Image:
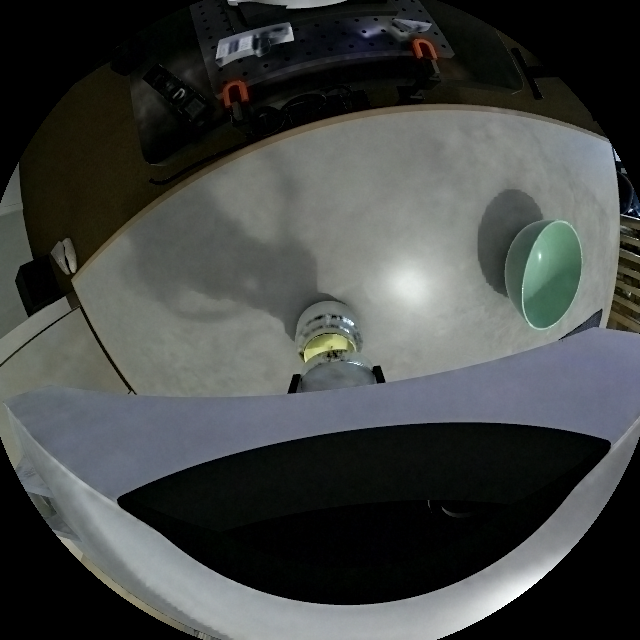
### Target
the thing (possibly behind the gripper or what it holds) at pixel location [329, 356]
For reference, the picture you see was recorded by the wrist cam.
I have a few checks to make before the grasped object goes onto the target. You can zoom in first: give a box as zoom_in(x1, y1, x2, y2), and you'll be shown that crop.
zoom_in(260, 260, 440, 440)
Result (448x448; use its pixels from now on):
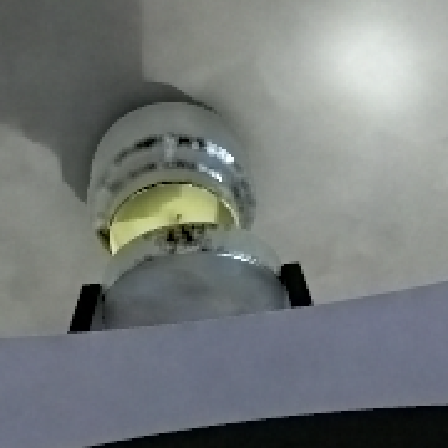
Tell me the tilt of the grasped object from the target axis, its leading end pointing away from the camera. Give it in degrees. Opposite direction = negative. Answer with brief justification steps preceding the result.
If it were straight, the grasped object would be seen about 40° from end-on
It's seen about 51° from end-on
Its rear end leans 51 - 40 = 11° further from the camera, so its leading end points nearer to the camera
So: -11
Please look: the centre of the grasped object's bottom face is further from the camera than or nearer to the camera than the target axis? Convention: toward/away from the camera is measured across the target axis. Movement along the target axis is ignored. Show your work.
Leading end at (193,285), target at (174,239)
Gap along the axis ≈ 47.7 mm
Pushed straight on, it lands at (187,212)
Its miss has a component of 26.2 px nearer to the camera
Scale that way ≈ 1.95 px/mm
Offset = 26.2 / 1.95 = 13.4 mm
So: Nearer
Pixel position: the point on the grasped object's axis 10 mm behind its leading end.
(194,308)
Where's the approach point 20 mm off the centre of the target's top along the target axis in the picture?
(175,268)
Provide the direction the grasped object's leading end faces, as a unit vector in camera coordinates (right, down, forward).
[0.01, -0.61, 0.79]
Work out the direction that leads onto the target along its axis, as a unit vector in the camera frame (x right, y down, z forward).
[0.01, -0.44, 0.90]
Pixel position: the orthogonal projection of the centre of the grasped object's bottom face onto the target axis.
(177,314)
